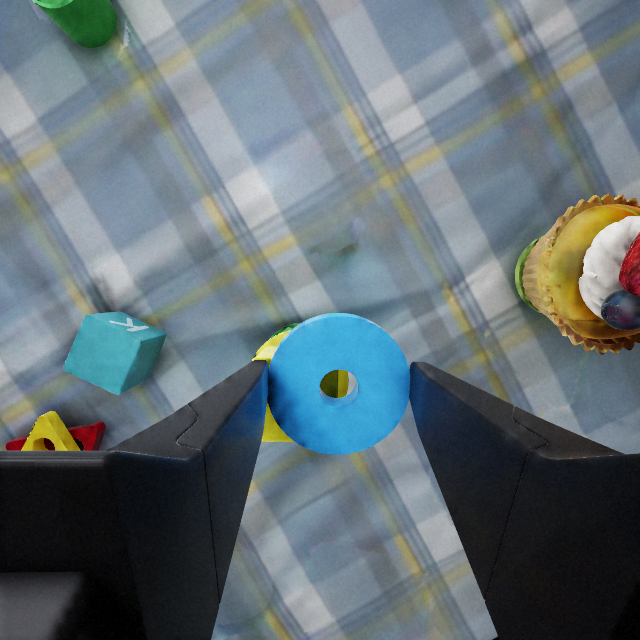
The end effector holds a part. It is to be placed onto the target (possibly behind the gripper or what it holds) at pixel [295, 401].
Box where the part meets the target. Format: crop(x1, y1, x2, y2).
crop(250, 220, 520, 490)
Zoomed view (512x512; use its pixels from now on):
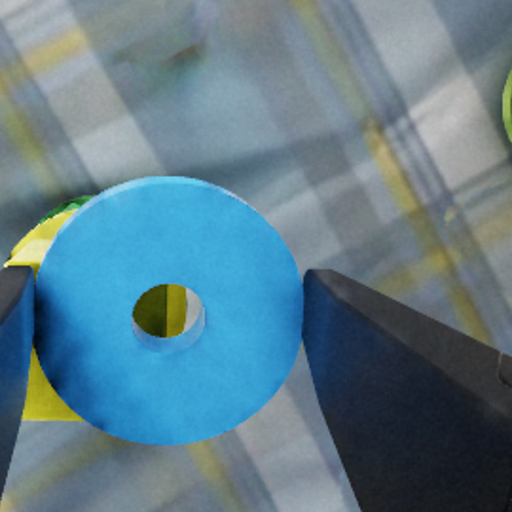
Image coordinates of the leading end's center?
x=165, y=303
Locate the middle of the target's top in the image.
x=85, y=344
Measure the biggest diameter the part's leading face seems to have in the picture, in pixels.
259 px
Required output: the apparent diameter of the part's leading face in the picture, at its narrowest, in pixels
245 px
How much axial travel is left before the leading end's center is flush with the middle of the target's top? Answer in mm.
9 mm
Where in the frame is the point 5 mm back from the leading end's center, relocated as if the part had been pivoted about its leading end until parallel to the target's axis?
x=166, y=310
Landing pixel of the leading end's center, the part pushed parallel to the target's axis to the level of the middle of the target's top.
x=163, y=291
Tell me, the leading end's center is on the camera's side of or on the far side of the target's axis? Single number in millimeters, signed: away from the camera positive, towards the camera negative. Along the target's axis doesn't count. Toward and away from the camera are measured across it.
-11
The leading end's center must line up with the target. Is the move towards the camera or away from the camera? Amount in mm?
Away, 11 mm
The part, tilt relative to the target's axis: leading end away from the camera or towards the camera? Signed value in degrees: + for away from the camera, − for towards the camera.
-6
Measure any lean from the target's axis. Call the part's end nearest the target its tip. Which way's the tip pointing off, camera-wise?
Toward the camera.
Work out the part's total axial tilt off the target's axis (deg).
6 degrees
